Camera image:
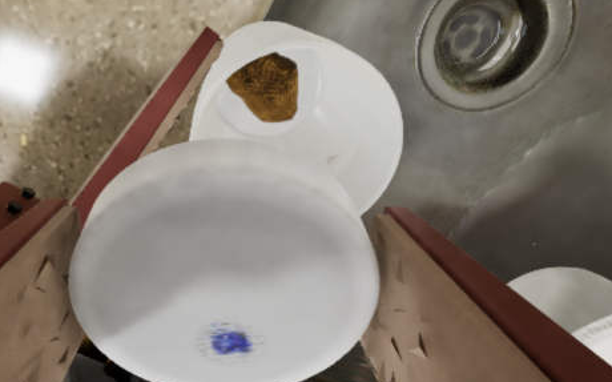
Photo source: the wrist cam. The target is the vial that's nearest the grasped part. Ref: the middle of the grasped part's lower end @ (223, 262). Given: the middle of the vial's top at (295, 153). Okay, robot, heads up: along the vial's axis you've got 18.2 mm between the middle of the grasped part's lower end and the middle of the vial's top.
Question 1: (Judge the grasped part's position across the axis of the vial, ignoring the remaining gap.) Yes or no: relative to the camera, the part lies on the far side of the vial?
Yes

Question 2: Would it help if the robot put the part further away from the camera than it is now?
No

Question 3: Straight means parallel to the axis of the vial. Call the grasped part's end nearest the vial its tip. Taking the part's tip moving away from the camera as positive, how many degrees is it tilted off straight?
-4°

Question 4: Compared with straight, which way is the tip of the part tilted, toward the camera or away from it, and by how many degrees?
Toward the camera, 4°

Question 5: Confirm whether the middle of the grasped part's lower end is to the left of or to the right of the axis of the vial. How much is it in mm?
15.2 mm left

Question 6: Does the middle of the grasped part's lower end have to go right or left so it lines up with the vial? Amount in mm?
15.2 mm right
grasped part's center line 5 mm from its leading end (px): (223, 285)
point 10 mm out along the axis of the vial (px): (305, 177)
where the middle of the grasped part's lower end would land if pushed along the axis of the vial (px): (223, 203)
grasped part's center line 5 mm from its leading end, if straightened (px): (224, 283)
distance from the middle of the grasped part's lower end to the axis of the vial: 17.2 mm
